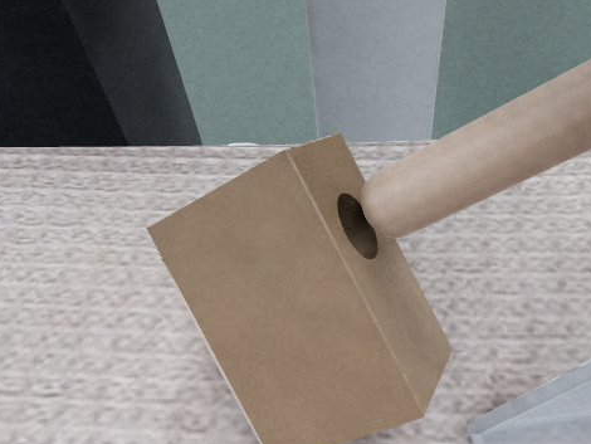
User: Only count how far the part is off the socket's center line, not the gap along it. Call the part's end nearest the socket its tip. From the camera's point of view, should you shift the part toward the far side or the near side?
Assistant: The far side
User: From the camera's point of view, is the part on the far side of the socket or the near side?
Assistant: The near side
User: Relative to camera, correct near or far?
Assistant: Far
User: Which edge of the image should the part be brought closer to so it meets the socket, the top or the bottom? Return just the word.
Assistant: bottom
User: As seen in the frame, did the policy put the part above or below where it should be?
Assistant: Above
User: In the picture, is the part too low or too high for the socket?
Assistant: It's too high in the picture.
